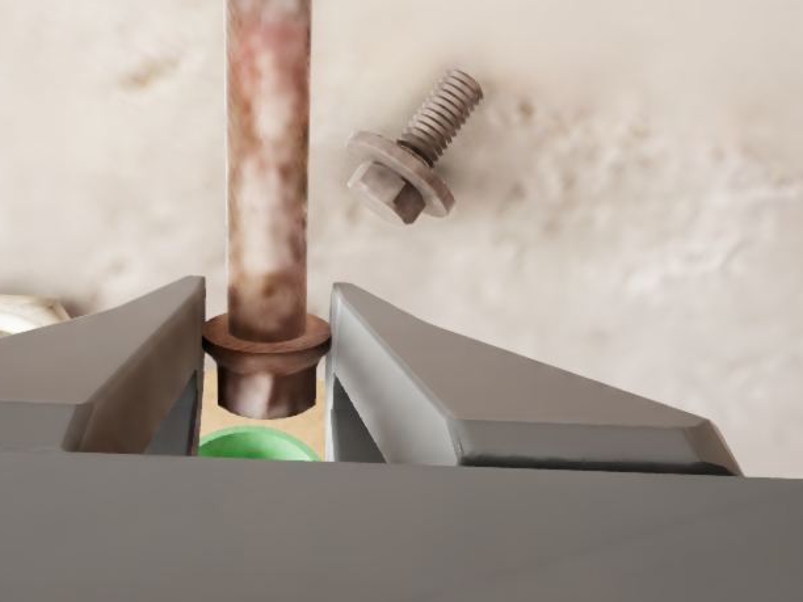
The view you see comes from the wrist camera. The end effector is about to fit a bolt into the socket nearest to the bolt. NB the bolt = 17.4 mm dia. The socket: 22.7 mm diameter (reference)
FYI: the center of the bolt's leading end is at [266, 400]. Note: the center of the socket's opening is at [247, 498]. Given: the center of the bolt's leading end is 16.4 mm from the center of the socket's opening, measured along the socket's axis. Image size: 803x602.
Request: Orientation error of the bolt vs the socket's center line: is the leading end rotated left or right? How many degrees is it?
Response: Left, 1°
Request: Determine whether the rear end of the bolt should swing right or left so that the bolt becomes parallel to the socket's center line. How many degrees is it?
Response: Left, 1°
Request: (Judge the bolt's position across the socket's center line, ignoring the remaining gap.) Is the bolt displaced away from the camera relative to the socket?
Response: Yes
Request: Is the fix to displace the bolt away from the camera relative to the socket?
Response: No
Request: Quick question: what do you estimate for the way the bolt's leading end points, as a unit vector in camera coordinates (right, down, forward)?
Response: [-0.02, 0.92, 0.38]
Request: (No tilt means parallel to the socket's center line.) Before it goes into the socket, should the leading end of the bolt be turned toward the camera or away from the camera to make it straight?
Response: away
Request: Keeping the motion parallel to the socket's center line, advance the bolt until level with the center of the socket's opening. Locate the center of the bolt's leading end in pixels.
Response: [267, 465]
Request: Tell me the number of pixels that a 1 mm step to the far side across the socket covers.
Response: 6.1
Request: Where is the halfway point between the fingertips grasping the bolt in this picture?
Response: [267, 322]
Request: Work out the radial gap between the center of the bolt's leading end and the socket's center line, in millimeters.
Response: 6 mm
